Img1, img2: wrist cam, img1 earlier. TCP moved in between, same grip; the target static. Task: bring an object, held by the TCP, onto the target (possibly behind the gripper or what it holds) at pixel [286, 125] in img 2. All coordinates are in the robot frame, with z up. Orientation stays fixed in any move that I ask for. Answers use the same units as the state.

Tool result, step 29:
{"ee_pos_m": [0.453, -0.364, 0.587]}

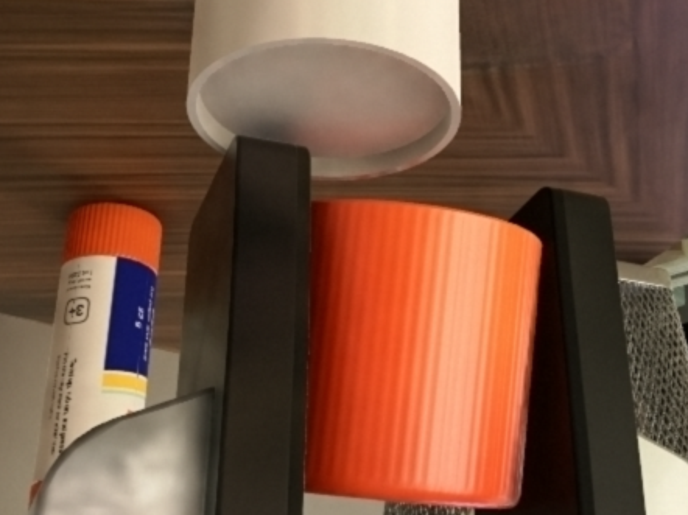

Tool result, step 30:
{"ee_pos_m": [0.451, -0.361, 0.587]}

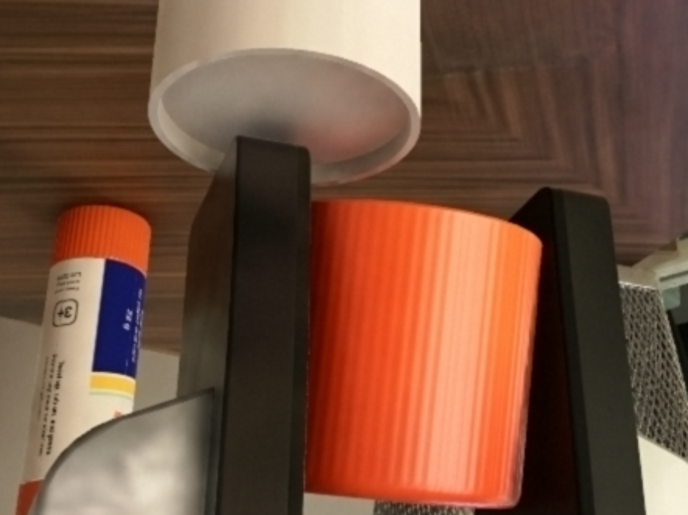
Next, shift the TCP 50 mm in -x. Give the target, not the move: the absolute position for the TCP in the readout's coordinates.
[0.401, -0.361, 0.587]

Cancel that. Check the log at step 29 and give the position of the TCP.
[0.453, -0.364, 0.587]
